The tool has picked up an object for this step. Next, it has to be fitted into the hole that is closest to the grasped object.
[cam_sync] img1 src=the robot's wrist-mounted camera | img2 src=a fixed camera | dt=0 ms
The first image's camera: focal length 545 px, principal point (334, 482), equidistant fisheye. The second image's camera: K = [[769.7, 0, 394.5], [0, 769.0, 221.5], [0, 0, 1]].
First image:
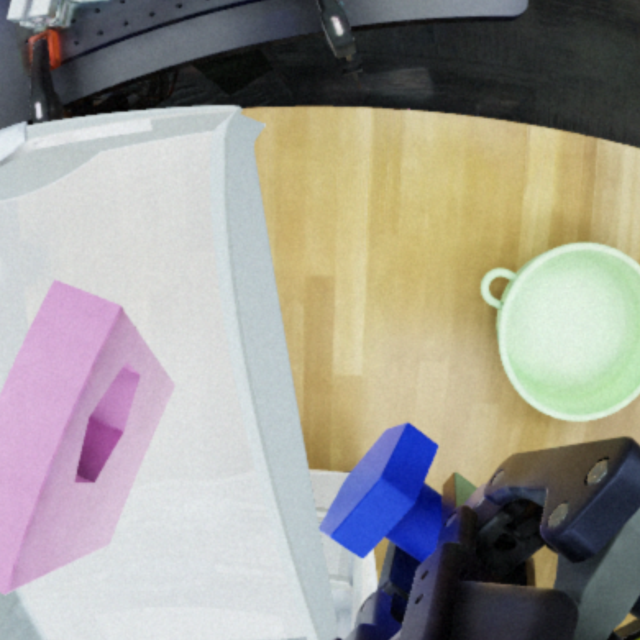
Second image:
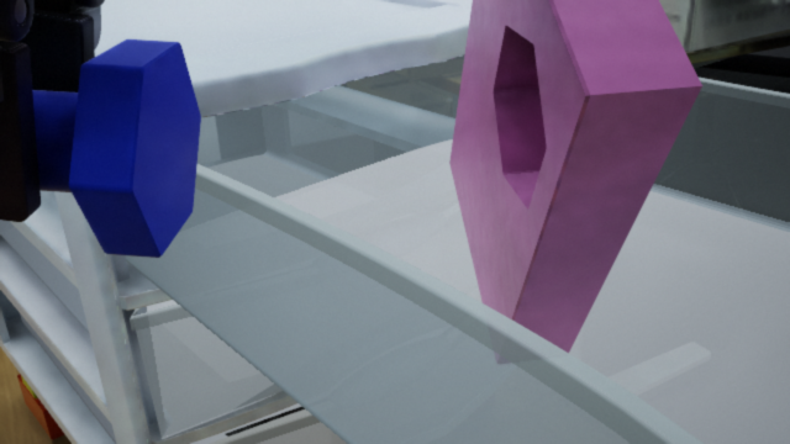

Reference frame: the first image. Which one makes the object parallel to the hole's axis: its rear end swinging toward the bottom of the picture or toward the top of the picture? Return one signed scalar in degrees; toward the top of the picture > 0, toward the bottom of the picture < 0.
12
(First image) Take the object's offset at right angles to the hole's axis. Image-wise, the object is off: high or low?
High
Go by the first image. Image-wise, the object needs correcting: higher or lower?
Lower
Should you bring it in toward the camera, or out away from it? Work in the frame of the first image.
Out away from it
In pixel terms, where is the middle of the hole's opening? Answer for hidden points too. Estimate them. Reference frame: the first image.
(108, 425)
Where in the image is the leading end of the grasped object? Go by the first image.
(360, 478)
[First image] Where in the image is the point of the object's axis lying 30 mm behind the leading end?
(430, 528)
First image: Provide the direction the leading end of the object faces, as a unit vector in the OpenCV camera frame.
[-0.81, -0.57, -0.15]
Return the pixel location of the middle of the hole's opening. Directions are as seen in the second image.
(516, 116)
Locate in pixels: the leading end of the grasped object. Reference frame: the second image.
(171, 148)
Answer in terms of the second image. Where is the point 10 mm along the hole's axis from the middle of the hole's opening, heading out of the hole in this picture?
(480, 119)
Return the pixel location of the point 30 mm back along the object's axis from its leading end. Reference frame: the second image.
(40, 140)
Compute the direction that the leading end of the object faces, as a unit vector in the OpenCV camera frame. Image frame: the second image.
[1.00, 0.06, -0.02]
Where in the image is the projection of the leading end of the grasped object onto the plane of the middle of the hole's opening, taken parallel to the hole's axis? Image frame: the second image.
(545, 116)
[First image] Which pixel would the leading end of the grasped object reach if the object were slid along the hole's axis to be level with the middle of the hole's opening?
(116, 372)
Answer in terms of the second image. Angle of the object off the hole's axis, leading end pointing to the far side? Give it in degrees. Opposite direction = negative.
-9
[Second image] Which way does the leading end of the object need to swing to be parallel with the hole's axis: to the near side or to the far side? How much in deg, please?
far side, 9°
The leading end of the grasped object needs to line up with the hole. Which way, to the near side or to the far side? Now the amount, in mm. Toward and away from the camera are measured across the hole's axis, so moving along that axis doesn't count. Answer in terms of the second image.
far side, 24.5 mm
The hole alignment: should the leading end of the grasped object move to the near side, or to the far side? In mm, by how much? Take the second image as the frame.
far side, 24.5 mm
